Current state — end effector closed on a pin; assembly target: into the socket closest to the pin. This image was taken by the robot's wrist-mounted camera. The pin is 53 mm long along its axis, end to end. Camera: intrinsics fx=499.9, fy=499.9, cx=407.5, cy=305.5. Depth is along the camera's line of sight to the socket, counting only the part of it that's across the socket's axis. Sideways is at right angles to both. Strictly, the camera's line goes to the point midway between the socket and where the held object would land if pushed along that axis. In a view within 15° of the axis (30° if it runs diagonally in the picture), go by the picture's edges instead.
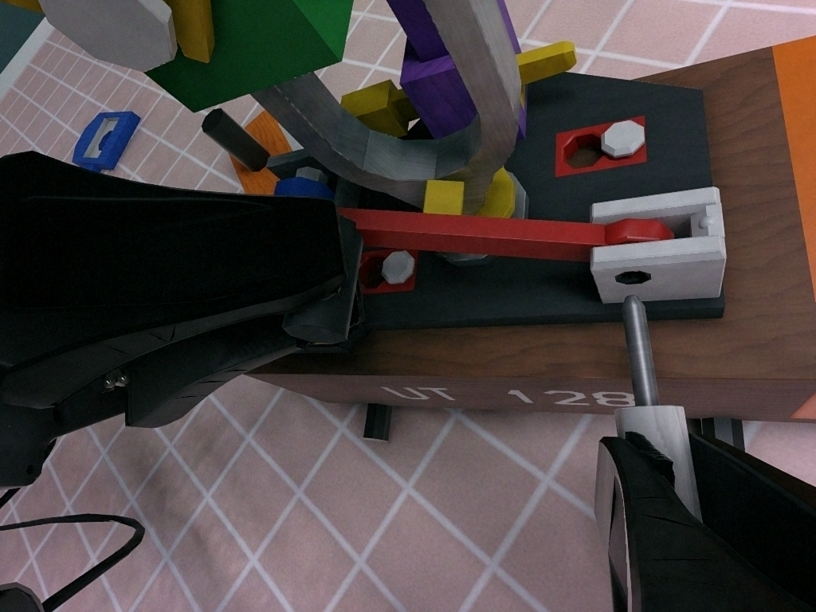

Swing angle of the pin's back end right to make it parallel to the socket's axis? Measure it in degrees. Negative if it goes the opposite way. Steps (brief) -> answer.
Leading end at (631, 295)
30 mm back along its center line: (650, 425)
If it were straight, that would be at (635, 424)
The difference has a component of 14.7 px right
At about 5.06 px/mm, that's 14.7 / 5.06 = 2.9 mm
Its back end leans asin(2.9 / 30) = 6° that way, so its leading end points left
=> -6
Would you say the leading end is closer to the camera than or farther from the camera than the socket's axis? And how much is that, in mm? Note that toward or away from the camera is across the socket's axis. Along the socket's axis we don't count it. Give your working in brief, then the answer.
Leading end at (631, 295), socket at (632, 277)
Gap along the axis ≈ 5.7 mm
Pushed straight in, it lands at (630, 273)
Its miss has a component of 3.9 px closer to the camera
Scale that way ≈ 1.68 px/mm
Offset = 3.9 / 1.68 = 2.3 mm
=> Closer, 2.3 mm
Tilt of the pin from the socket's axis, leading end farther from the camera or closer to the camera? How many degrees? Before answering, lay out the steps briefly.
Leading end at (631, 295)
30 mm back along its center line: (650, 425)
If it were straight, that would be at (635, 424)
The difference has a component of 2.4 px farther from the camera
At about 0.71 px/mm, that's 2.4 / 0.71 = 3.4 mm
Its back end leans asin(3.4 / 30) = 7° that way, so its leading end points closer to the camera
=> Closer, 7 deg
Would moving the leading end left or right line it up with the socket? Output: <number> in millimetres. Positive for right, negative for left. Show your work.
Leading end at (631, 295), socket at (632, 277)
Gap along the axis ≈ 5.7 mm
Pushed straight in, it lands at (630, 273)
Its miss has a component of 2.1 px left
Scale that way ≈ 4.51 px/mm
Offset = 2.1 / 4.51 = 0.5 mm
=> 0.5
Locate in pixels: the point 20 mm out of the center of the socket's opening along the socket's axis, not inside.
(635, 356)
